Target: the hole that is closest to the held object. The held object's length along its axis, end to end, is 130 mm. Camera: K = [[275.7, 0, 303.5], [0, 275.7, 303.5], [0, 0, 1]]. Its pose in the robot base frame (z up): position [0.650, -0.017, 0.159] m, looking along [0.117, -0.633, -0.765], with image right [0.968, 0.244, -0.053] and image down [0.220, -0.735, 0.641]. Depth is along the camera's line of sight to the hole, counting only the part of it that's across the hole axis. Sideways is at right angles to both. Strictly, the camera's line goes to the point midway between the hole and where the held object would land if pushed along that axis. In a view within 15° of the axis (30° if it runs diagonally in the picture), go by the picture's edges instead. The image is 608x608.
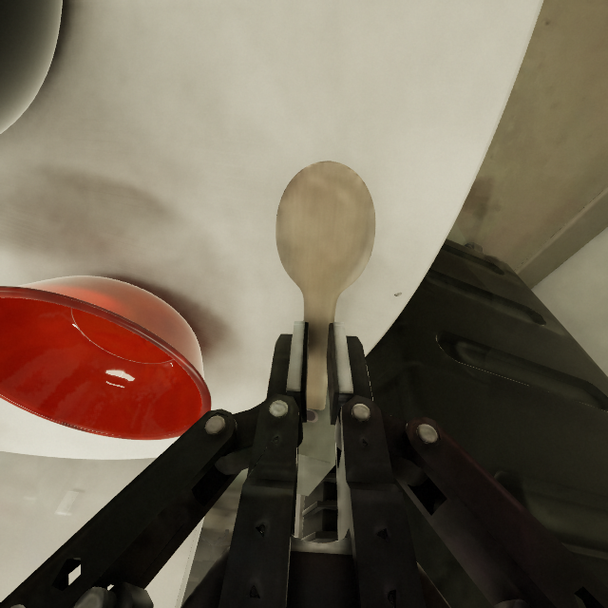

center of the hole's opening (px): [302, 413]
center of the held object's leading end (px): [312, 406]
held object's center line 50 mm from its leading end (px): [316, 348]
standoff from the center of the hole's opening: 2.0 mm
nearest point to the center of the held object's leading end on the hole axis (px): [303, 412]
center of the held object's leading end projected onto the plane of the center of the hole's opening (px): [312, 408]
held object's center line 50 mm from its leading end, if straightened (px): [341, 353]
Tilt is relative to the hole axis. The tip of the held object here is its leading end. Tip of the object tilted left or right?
Right
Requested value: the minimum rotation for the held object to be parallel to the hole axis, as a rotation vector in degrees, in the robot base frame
[1, 0, -13]
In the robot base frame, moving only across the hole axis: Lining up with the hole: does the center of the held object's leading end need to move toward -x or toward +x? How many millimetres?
-x, 5.3 mm
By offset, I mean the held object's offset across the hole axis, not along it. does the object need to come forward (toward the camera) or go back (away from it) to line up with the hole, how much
forward, 6.1 mm
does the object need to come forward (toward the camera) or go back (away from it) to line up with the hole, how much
forward, 6.1 mm
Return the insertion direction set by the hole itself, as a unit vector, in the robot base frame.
[0.00, -1.00, 0.00]
